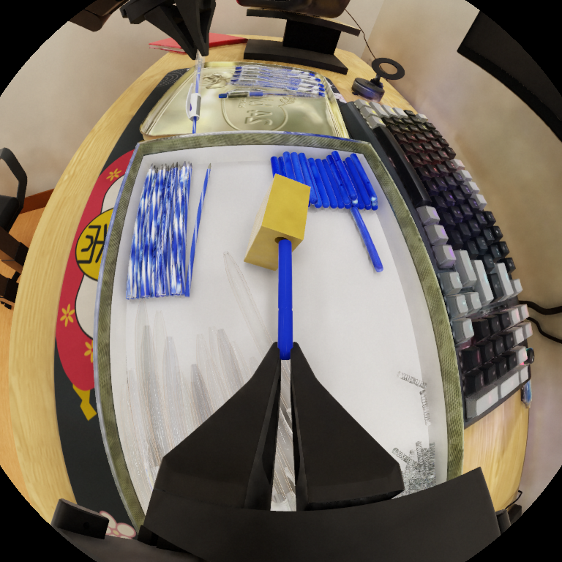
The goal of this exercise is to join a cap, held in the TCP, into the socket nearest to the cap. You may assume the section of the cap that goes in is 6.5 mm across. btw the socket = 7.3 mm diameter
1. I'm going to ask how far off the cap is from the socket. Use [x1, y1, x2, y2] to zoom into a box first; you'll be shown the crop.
[230, 220, 330, 320]
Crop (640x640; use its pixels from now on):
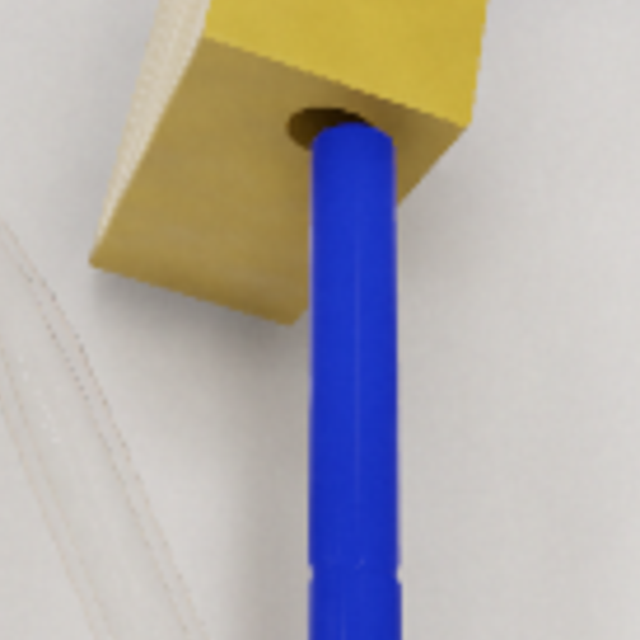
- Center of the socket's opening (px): (332, 133)
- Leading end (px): (352, 143)
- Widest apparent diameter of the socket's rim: 95 px
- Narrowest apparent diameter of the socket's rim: 50 px
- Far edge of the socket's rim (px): (328, 157)
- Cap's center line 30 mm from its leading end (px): (354, 521)
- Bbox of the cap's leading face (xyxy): [310, 122, 394, 163]
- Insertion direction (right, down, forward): [0.16, -0.91, 0.38]
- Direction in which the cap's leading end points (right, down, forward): [0.00, -0.94, 0.34]
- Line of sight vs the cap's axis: 60.8°

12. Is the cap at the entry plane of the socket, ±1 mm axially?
Yes
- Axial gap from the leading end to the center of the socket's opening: 0.6 mm
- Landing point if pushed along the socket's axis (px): (353, 137)

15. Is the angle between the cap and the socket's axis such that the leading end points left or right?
Left

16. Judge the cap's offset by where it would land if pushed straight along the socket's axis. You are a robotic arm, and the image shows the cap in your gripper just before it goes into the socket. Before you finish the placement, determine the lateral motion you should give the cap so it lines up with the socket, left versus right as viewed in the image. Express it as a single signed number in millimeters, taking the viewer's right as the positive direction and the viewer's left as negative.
-1.7 mm

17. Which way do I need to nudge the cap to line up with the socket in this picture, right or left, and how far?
Left, 1.7 mm

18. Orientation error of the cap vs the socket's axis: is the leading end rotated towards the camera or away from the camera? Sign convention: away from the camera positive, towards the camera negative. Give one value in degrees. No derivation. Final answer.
-2.1

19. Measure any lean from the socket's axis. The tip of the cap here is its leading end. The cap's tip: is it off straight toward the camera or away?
Toward, by 2.1°.
